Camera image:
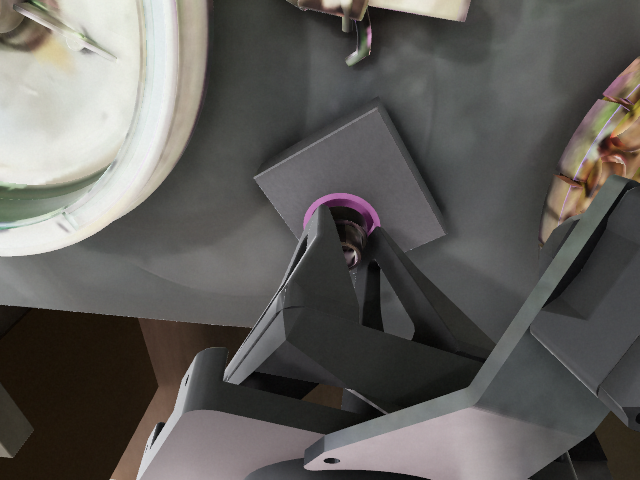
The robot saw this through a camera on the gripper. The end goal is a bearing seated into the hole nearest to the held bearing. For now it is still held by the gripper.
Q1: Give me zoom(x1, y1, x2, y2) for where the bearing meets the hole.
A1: zoom(280, 170, 400, 290)
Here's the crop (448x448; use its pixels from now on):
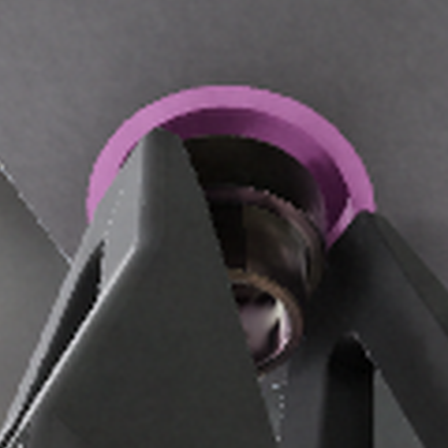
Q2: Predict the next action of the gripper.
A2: Tilt the bearing's back end 7° left and 11° closer to the camera, pivoting on its leading end. Shift the bearing 4 mm farther from the camera. Then guide it straight in.
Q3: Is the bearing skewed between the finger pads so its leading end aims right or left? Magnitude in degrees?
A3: 0°
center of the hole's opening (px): (229, 216)
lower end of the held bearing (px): (219, 212)
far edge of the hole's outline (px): (214, 316)
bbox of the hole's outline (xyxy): [109, 107, 351, 317]
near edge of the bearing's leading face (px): (234, 131)
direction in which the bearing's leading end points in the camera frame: [0.01, -0.69, 0.72]
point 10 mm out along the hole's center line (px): (223, 259)
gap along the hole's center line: 6 mm
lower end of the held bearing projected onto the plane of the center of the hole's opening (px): (223, 187)
